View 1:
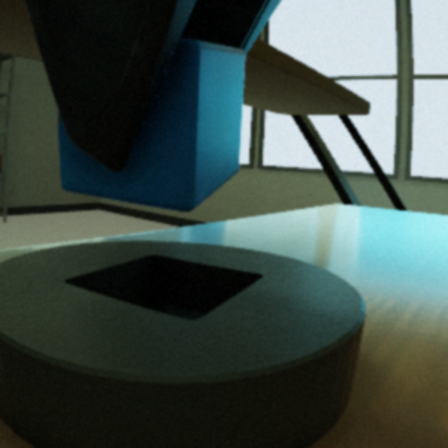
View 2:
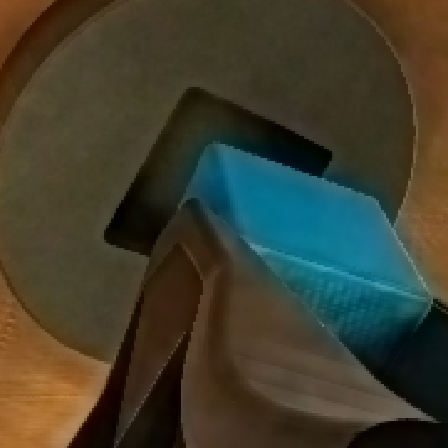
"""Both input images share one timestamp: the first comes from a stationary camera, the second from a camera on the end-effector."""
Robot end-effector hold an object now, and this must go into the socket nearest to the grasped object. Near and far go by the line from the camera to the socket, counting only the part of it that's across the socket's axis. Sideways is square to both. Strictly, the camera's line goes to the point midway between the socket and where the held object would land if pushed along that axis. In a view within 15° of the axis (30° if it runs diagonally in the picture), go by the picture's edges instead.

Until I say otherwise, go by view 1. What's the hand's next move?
Swing the object's tail end 2.3 degrees to the right and 13.1 degrees further from the camera, pivoting on its leading end. Twist it 8.5 degrees clockwise, as seen from its tail end. Move the object 3.5 mm to the right. Then slide it straight in.
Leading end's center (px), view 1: (155, 181)
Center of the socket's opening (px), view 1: (168, 279)
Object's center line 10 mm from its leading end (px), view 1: (156, 135)
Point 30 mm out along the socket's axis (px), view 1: (174, 143)
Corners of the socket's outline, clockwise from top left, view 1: (60, 281), (153, 254), (265, 274), (195, 321)
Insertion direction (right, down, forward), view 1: [-0.06, 1.00, 0.06]
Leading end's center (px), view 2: (259, 242)
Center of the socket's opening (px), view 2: (221, 195)
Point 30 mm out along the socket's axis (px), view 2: (288, 287)
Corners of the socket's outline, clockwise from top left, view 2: (189, 82), (336, 152), (247, 289), (99, 241)
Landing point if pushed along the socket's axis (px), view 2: (213, 180)
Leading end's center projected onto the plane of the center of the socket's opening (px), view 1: (152, 281)
